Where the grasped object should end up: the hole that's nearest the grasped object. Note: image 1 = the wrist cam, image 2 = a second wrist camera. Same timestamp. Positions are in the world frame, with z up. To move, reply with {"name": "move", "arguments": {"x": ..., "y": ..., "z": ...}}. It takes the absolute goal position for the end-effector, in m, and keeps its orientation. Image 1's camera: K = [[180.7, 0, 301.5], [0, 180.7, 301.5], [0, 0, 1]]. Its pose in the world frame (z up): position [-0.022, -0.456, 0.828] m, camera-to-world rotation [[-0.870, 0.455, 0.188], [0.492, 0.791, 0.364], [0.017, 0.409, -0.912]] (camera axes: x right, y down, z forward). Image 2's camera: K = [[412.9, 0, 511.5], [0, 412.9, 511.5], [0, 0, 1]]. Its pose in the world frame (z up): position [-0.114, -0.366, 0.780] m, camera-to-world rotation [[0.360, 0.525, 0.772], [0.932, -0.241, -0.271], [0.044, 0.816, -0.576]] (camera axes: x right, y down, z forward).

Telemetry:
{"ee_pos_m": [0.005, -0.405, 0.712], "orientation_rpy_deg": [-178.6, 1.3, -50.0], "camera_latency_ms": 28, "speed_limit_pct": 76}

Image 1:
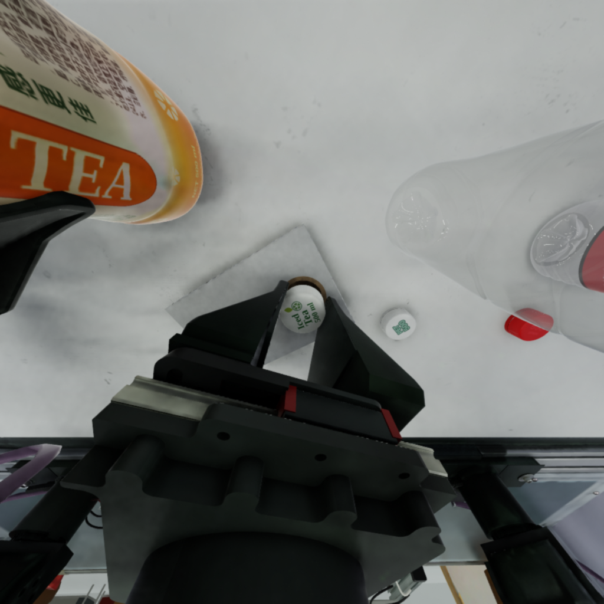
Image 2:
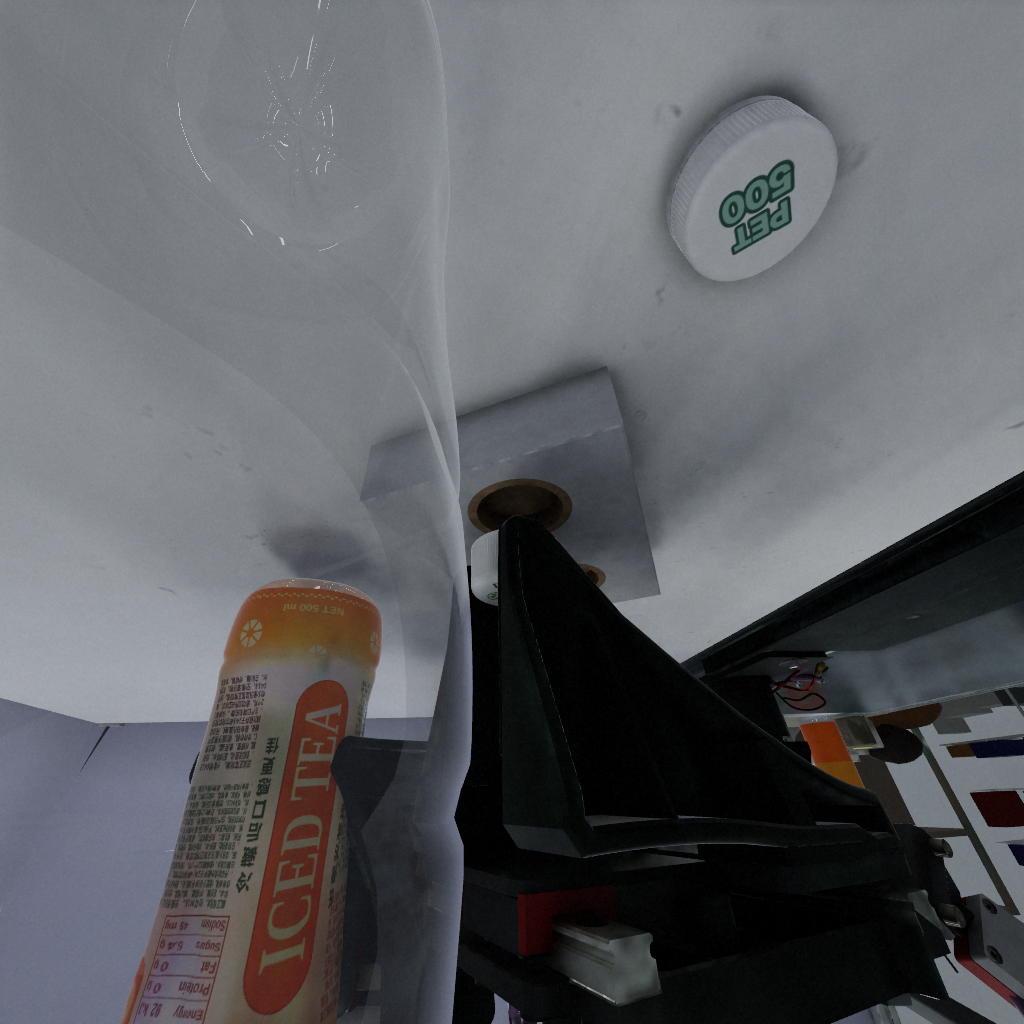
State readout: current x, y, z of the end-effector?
[0.005, -0.405, 0.712]
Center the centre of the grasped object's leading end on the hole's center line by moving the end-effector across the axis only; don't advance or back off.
{"name": "move", "arguments": {"x": 0.006, "y": -0.403, "z": 0.712}}
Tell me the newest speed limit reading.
76%
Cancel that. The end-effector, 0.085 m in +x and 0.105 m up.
{"name": "move", "arguments": {"x": 0.090, "y": -0.405, "z": 0.817}}
